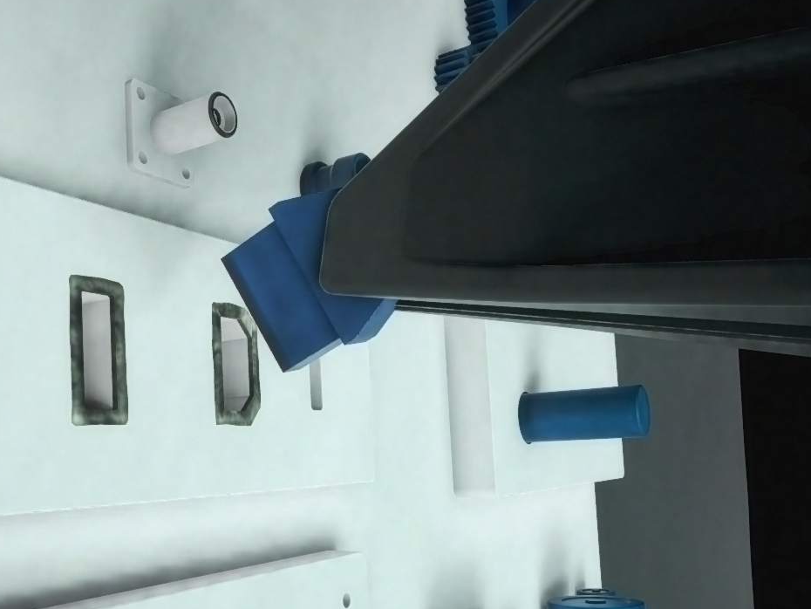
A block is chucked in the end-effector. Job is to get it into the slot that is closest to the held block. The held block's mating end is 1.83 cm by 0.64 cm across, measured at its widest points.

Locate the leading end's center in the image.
x=260, y=314
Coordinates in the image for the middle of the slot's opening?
x=99, y=350
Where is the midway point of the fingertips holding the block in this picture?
x=342, y=250
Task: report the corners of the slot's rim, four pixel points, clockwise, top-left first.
x=81, y=288, x=114, y=294, x=118, y=410, x=84, y=409
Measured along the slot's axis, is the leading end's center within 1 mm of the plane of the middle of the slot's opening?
no
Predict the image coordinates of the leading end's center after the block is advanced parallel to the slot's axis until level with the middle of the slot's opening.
x=97, y=340
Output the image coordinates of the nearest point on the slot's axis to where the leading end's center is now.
x=263, y=326
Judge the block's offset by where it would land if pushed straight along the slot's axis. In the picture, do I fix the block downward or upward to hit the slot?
Fix it downward in the picture.
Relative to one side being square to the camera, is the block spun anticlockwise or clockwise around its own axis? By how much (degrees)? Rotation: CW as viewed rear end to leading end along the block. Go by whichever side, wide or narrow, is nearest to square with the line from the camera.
clockwise, 12.1°
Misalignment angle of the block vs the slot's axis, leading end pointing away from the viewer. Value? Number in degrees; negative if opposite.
-11.3
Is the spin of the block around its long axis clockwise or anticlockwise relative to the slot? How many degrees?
anticlockwise, 10.9°
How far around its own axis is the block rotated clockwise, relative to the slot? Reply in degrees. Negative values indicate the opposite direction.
-10.9
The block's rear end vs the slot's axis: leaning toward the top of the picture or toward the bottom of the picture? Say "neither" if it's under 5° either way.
up
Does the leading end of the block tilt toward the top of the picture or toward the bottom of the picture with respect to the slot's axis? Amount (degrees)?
down, 22.7°
